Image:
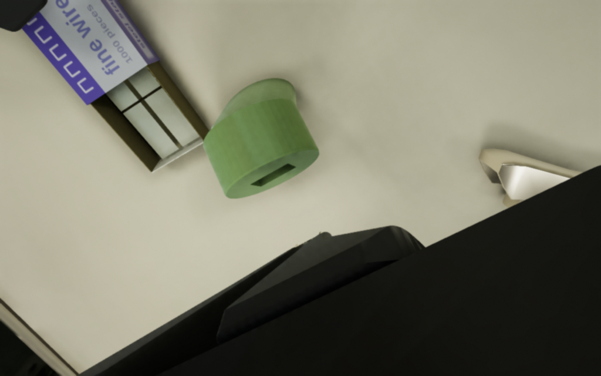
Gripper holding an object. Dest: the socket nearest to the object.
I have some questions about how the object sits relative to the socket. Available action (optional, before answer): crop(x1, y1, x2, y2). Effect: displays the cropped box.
crop(200, 110, 350, 260)
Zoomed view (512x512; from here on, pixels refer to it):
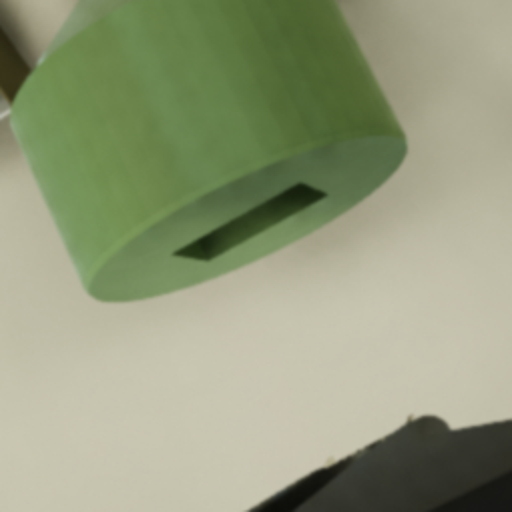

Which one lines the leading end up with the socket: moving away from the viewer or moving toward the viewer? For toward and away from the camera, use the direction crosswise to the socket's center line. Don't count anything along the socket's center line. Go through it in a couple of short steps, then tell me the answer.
Leading end at x=367, y=441, socket at x=251, y=223
Gap along the axis ≈ 23.8 mm
Pushed straight in, it lands at x=255, y=210
Its miss has a component of 10.5 px toward the viewer
Scale that way ≈ 2.5 px/mm
Offset = 10.5 / 2.5 = 4.2 mm
=> Away

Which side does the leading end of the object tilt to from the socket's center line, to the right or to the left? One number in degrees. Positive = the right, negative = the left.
-3

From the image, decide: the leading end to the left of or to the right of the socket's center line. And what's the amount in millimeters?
0.9 mm right

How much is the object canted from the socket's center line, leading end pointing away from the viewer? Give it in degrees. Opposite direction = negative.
-11

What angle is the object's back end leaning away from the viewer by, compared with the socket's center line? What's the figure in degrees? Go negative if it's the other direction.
11

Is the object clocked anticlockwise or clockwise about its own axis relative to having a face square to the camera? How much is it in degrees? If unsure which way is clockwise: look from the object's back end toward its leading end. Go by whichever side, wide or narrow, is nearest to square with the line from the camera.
13° anticlockwise

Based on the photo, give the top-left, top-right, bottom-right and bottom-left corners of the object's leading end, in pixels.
x=328, y=457, x=413, y=413, x=409, y=425, x=320, y=470

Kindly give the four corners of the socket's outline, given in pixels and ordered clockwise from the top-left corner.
x=169, y=254, x=300, y=182, x=329, y=194, x=208, y=261

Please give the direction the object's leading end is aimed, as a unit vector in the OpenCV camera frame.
[-0.48, -0.87, -0.02]

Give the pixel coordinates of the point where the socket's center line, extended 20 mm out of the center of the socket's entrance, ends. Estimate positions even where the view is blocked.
x=341, y=410
